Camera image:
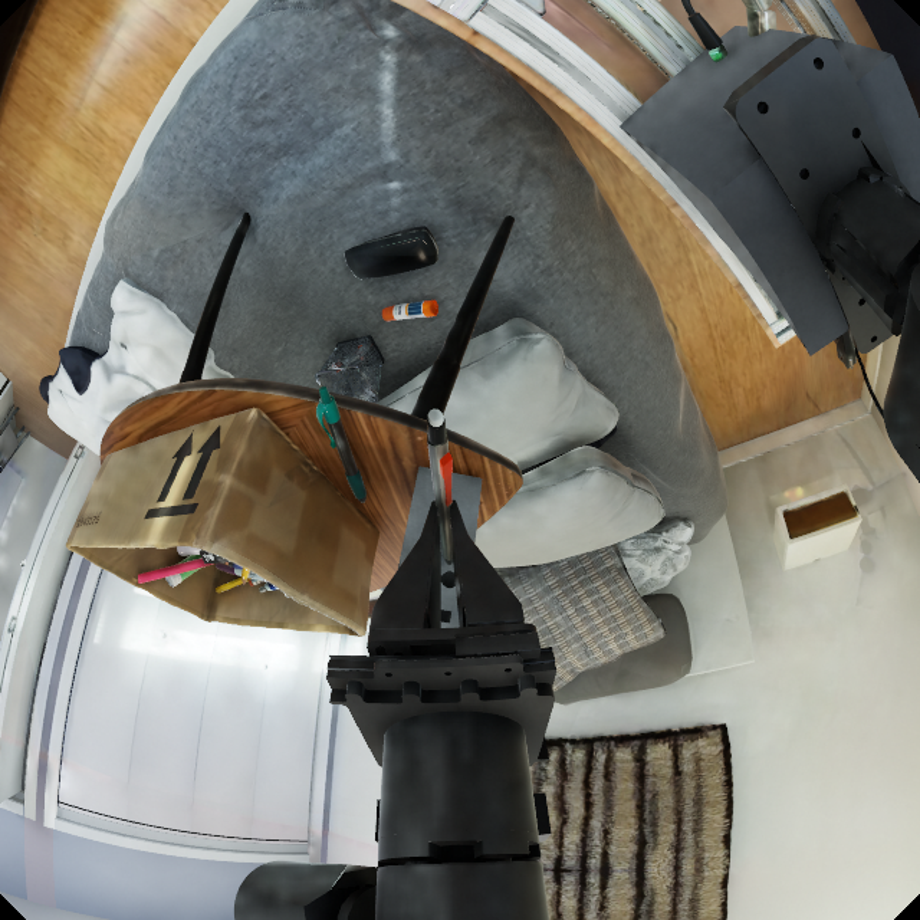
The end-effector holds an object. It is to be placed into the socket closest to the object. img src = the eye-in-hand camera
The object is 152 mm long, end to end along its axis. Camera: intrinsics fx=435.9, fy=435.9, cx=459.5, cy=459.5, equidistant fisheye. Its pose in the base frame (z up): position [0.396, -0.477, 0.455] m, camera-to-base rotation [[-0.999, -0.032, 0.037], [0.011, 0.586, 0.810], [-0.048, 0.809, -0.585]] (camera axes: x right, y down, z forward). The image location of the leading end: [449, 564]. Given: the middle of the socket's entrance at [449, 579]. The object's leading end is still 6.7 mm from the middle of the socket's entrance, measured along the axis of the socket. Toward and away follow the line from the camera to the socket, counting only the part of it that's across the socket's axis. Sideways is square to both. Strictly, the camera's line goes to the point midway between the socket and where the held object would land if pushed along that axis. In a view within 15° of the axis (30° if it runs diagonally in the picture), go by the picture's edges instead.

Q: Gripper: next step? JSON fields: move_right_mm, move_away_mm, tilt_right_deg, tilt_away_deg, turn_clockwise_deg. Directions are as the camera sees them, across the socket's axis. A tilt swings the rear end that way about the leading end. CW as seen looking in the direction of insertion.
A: {"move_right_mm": 3.9, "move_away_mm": -7.6, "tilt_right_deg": 9, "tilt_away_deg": 5, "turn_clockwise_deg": 0}

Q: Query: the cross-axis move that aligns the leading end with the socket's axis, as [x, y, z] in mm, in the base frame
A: [-1.4, 0.3, 8.4]

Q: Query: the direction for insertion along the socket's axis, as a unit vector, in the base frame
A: [0.18, 0.98, 0.00]

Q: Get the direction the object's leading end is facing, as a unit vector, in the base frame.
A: [0.00, 1.00, -0.03]

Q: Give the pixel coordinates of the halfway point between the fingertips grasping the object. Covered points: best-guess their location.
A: [445, 509]

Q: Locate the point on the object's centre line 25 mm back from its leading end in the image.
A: [448, 550]

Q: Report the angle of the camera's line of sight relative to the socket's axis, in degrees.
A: 21

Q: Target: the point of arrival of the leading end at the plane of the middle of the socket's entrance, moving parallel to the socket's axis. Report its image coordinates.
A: [448, 567]

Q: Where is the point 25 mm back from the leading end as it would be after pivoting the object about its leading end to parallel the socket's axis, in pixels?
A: [455, 549]

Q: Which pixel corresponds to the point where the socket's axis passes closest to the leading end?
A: [451, 576]
